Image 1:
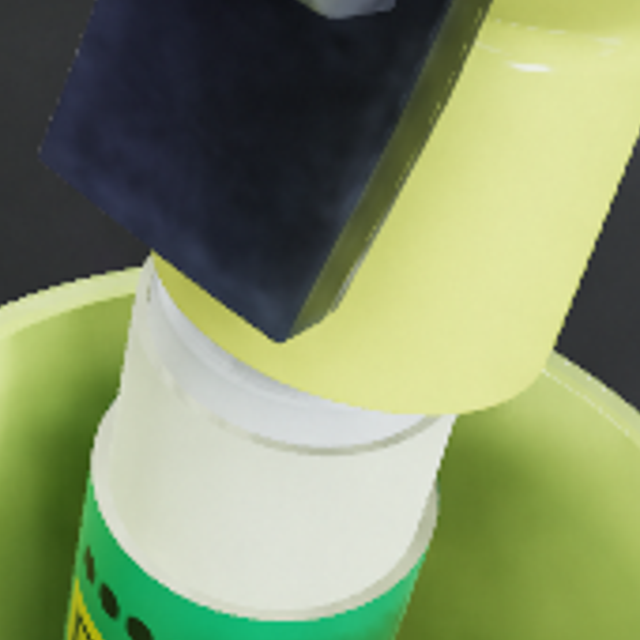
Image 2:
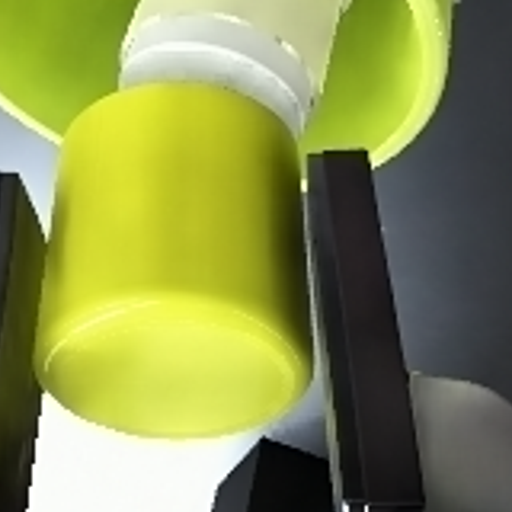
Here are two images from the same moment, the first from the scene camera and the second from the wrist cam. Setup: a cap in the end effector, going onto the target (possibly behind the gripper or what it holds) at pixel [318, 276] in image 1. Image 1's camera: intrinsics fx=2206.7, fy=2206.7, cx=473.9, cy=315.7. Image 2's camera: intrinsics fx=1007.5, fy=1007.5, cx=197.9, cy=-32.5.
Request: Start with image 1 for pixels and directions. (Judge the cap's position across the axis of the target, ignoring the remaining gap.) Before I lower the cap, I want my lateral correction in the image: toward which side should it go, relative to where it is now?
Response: The left.
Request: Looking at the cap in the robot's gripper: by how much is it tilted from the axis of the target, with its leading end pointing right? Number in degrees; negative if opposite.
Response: -3
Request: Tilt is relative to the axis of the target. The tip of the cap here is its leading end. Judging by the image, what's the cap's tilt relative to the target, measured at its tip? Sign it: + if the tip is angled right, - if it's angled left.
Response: -3°
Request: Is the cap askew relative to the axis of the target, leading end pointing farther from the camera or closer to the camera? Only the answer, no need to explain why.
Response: closer
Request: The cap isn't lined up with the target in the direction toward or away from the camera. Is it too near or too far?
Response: Too near
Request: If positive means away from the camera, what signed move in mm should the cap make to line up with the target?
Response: +4.8 mm
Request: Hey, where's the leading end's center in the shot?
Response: [353, 284]
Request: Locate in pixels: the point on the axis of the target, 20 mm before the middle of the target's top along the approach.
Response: [366, 86]
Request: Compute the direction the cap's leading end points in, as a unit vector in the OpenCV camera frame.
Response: [-0.31, 0.79, 0.52]
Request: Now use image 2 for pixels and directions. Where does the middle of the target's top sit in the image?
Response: [208, 111]
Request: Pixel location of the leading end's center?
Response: [179, 161]
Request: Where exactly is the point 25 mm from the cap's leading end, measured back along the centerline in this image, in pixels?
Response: [174, 343]
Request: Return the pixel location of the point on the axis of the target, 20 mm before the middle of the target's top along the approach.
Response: [166, 249]
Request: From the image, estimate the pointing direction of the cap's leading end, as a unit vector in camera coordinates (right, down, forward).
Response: [0.01, -0.65, 0.76]
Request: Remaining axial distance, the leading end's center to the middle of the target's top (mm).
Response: 5.1 mm
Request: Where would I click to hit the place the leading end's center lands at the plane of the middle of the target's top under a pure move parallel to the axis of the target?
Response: [189, 129]
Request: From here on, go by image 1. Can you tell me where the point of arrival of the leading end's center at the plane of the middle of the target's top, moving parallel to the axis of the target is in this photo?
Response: [341, 330]
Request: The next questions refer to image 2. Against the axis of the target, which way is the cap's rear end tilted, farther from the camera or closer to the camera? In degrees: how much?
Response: closer, 7°
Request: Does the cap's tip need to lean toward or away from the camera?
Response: It needs to lean toward the camera.
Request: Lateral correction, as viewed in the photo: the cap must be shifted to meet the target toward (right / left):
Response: Right
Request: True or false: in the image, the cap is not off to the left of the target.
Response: False
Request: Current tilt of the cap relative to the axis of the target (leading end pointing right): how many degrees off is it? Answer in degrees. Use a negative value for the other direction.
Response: -13
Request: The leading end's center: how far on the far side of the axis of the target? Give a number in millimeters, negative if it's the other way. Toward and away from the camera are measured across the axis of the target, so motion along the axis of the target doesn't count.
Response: 5.3
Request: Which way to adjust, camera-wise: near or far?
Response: Near.
